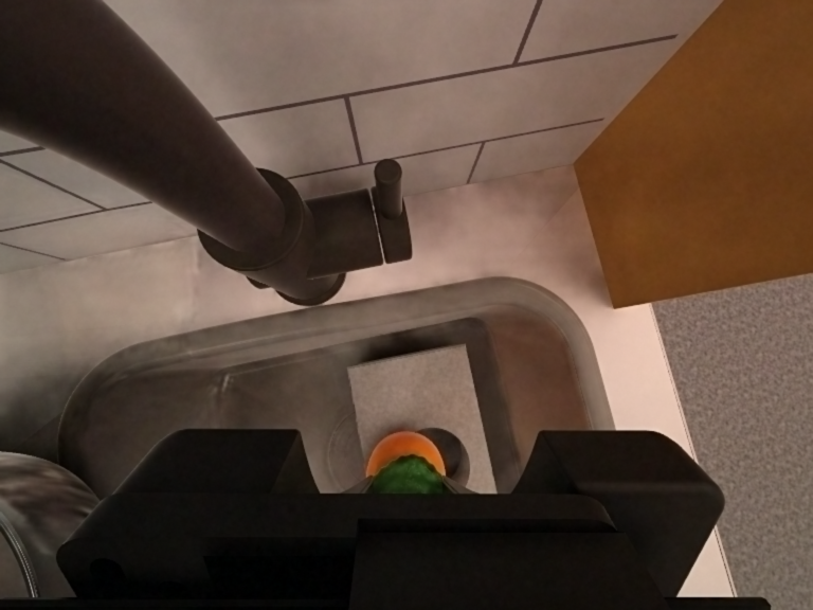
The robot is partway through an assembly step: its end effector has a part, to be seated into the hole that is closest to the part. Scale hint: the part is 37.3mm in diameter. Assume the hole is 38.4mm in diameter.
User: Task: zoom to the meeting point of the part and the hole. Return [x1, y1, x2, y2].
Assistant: [290, 320, 510, 540]
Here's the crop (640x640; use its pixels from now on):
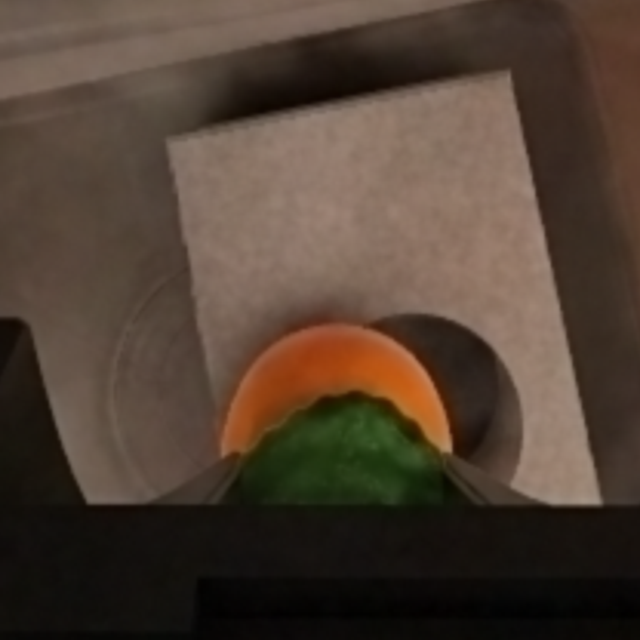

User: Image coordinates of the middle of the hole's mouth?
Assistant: (413, 427)

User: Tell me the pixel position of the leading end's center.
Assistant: (336, 433)

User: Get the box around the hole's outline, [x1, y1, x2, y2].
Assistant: [304, 313, 522, 543]

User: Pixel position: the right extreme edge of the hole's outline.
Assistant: (522, 410)

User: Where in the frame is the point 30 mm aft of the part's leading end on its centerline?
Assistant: (336, 493)

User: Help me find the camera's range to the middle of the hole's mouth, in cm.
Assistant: 19.4 cm

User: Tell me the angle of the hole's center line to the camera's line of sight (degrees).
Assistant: 18.5°

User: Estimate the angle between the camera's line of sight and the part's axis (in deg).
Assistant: 15.1°

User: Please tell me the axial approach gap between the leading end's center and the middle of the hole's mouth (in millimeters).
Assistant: 1.4 mm

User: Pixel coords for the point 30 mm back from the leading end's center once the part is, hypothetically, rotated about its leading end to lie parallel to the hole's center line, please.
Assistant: (339, 506)

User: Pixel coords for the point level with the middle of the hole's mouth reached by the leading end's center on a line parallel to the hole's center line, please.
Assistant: (336, 430)

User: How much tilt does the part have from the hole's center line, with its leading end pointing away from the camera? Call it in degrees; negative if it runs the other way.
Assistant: 3.2

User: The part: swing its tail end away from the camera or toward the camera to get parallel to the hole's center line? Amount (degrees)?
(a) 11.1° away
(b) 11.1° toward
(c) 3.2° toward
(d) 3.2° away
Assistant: d
